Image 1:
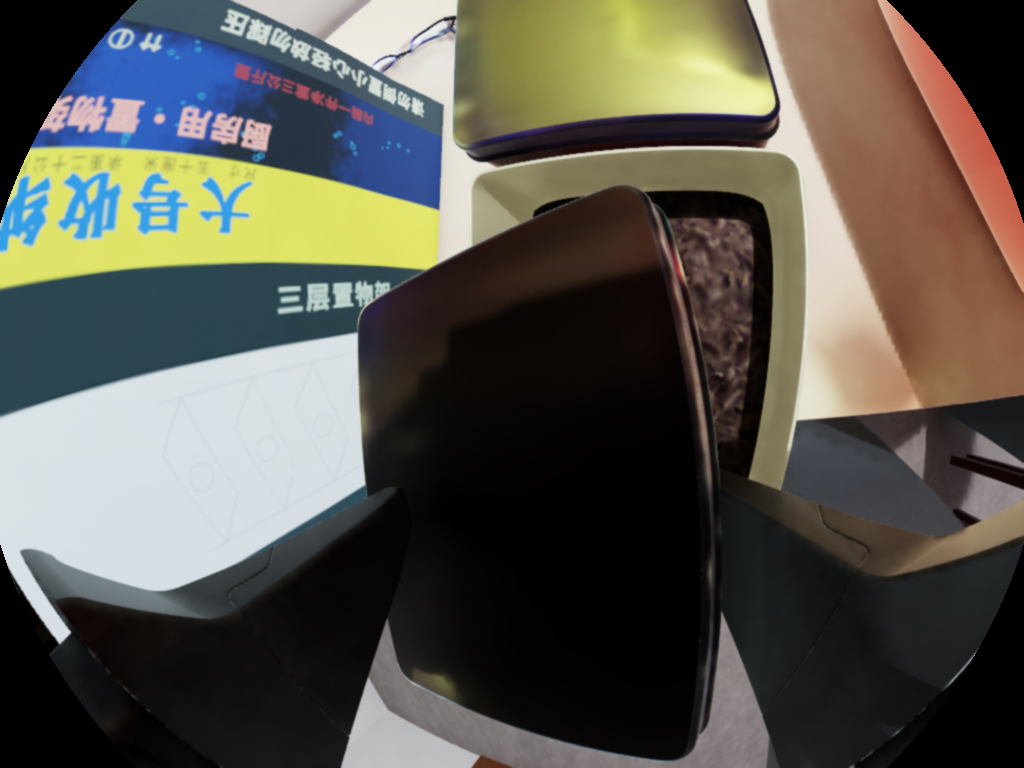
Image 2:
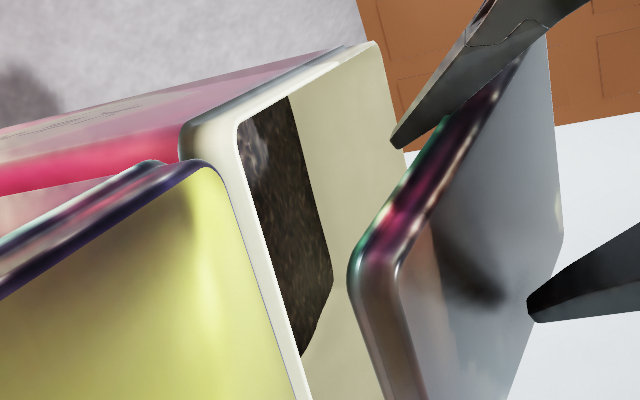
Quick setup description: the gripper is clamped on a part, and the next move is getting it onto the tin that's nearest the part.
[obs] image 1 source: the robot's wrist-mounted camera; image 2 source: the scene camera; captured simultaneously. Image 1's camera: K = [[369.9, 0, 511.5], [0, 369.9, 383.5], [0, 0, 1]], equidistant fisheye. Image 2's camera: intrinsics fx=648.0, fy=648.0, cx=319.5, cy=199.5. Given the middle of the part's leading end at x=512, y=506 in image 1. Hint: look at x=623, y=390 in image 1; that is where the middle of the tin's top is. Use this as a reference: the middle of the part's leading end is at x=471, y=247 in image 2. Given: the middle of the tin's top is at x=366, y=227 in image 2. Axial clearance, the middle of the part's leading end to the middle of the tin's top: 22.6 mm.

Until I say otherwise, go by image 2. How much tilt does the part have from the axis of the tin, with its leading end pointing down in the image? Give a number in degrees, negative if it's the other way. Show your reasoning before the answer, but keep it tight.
Leading end at x=471, y=247
10 mm back along its center line: x=503, y=250
If it were straight, that would be at x=504, y=243
The difference has a component of 7.3 px down in the image
At about 3.38 px/mm, that's 7.3 / 3.38 = 2.2 mm
Its tail end leans asin(2.2 / 10) = 13° that way, so its leading end points up in the image
=> -13
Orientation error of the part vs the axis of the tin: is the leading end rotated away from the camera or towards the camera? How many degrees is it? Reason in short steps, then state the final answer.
If it were straight, the part would be seen about 82° from end-on
It's seen about 71° from end-on
Its tail end leans 82 - 71 = 11° towards the camera, so its leading end points away from the camera
=> away, 11°
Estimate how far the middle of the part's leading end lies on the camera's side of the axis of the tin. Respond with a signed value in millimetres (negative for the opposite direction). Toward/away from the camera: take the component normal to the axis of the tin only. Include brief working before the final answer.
Image 2: leading end at x=471, y=247, tin at x=366, y=227
Image 1: leading end at x=512, y=506, tin at x=623, y=390
Let g be the gap along the axis, d the offset away from image 2's camera, and s the offset downward in image 2
s ≈ 9.3 mm
In image 2 it looks 30.6 mm out along the axis: 0.96 g + 0.29 d - 0.01 s = 30.6
In image 1 it looks 37.3 mm out along the axis: 0.3 g + 0.93 d + 0.23 s = 37.3
Solving: g = 22.8 mm, d = 30.5 mm
=> -30.5
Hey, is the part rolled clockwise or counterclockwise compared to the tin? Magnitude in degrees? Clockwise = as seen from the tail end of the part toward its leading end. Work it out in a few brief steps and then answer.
Across its leading end, its midline runs from x=444, y=111 to x=491, y=352
Matched to the tin, that would run from x=461, y=94 to x=479, y=377
So it's rolled about 16° counterclockwise
=> counterclockwise, 16°
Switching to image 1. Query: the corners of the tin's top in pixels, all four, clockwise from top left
x=466, y=172, x=801, y=150, x=741, y=602, x=481, y=543
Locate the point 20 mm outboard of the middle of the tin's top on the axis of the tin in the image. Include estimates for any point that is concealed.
x=604, y=413
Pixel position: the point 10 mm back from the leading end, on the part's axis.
x=486, y=515
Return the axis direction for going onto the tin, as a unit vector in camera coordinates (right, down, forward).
[0.47, -0.21, 0.86]
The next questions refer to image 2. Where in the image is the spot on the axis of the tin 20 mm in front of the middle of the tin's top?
x=439, y=218
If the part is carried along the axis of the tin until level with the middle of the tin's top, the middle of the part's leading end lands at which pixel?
x=399, y=255
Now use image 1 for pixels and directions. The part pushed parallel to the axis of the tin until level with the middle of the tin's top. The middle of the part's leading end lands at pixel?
x=549, y=468
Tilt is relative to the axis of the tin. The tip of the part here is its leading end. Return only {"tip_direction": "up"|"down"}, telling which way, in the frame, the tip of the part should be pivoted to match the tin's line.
{"tip_direction": "up"}
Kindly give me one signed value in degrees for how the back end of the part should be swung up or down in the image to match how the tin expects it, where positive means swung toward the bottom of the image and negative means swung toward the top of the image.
+15°
